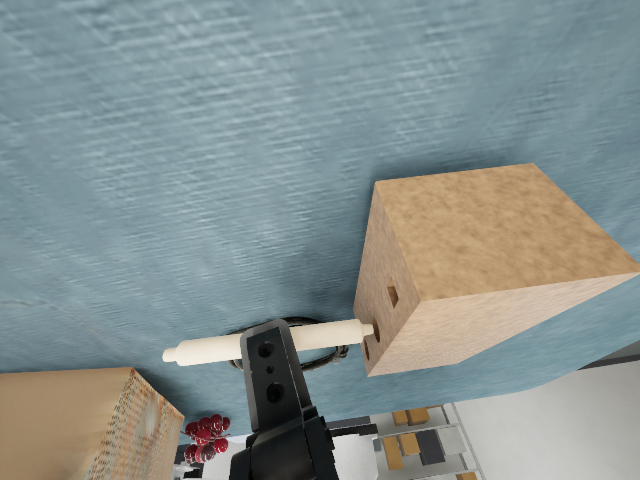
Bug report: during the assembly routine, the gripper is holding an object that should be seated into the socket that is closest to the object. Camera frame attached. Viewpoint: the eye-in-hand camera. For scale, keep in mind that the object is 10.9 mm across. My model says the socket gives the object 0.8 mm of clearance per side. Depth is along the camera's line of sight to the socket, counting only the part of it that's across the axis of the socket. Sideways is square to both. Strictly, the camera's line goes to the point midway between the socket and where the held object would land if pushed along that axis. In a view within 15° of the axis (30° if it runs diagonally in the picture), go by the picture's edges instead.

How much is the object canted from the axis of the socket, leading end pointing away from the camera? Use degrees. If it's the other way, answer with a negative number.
1

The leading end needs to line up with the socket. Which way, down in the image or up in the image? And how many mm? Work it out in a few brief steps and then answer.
Leading end at (372, 328), socket at (376, 329)
Gap along the axis ≈ 1.8 mm
Pushed straight in, it lands at (376, 328)
Its miss has a component of 0.8 px up in the image
Scale that way ≈ 2.19 px/mm
Offset = 0.8 / 2.19 = 0.4 mm
=> Down, 0.4 mm
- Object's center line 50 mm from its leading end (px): (270, 341)
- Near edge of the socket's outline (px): (378, 328)
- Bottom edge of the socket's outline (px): (378, 343)
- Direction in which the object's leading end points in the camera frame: [0.99, -0.11, 0.04]
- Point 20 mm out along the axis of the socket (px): (335, 334)
